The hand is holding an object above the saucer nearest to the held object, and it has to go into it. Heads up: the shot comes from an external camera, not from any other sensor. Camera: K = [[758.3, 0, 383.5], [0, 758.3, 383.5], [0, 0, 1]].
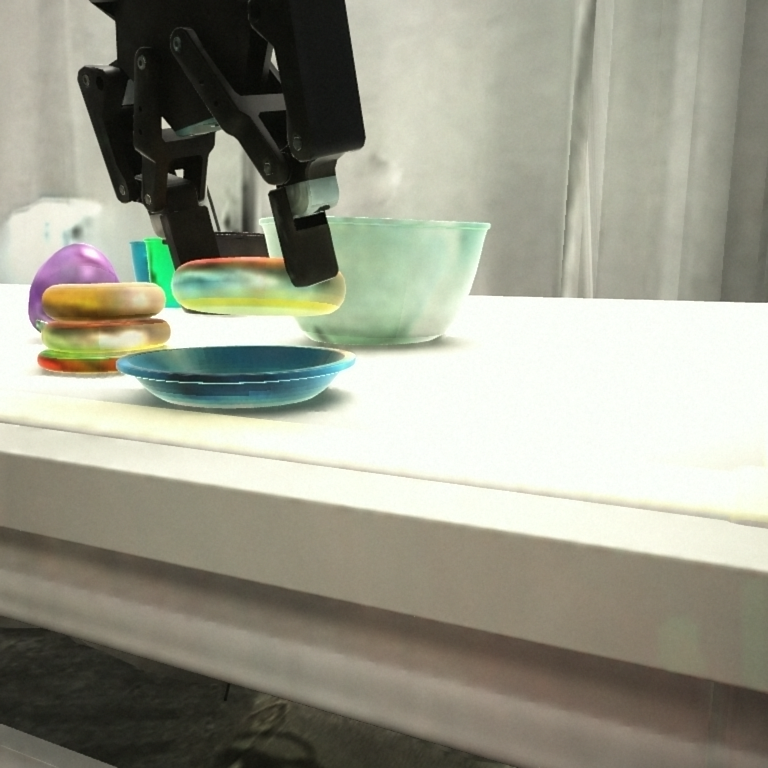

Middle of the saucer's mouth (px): (237, 358)
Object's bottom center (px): (258, 311)
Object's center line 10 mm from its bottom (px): (258, 288)
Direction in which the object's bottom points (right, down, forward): [-0.03, 1.00, 0.02]
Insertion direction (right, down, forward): [0.00, 0.99, 0.16]
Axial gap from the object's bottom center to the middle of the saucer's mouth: 19 mm
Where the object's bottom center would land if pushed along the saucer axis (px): (259, 355)

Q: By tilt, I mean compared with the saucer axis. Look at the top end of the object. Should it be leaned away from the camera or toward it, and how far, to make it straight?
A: Toward the camera, 8 degrees

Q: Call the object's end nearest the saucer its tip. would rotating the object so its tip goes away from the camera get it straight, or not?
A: yes

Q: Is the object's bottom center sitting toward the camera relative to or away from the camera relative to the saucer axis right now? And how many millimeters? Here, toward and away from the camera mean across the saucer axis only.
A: Hard to tell from this view: probably between 2 mm toward and 13 mm away. I'd look again from closer, or from another side.

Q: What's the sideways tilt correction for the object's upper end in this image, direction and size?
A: Left, 3°
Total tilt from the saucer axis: 8°
